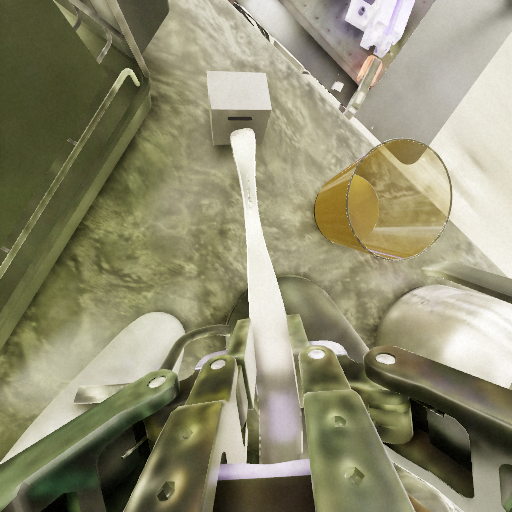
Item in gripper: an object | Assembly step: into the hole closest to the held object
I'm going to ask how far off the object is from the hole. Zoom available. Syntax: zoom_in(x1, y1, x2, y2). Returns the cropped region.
zoom_in(180, 90, 300, 210)
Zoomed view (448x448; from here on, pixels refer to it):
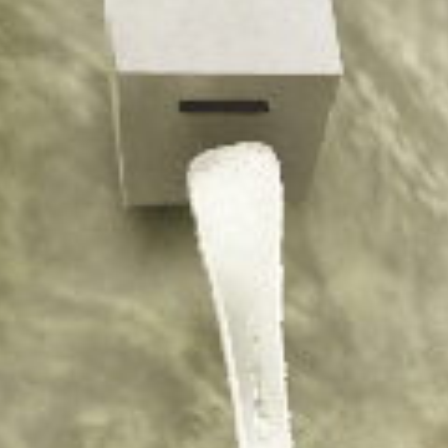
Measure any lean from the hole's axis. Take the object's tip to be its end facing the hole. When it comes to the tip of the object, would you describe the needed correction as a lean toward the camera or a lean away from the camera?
Toward
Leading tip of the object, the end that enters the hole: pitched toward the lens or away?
Away
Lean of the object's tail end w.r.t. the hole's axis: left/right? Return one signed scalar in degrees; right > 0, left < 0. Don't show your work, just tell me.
-0.4
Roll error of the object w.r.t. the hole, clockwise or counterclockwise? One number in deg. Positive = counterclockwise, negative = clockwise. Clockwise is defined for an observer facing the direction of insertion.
13.8
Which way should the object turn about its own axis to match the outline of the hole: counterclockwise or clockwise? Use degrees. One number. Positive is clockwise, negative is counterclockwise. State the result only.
13.8
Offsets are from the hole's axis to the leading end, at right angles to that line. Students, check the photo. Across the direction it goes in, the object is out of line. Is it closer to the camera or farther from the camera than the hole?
Closer
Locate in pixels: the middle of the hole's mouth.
(224, 106)
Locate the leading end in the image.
(229, 149)
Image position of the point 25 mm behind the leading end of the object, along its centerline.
(238, 216)
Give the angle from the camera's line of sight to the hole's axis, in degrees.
49.3°
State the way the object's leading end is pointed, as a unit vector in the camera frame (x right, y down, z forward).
[-0.11, -0.87, 0.48]
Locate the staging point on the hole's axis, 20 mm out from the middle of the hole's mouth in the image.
(235, 181)
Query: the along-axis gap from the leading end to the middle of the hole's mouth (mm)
13.5 mm
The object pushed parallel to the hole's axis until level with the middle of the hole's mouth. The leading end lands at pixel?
(222, 98)
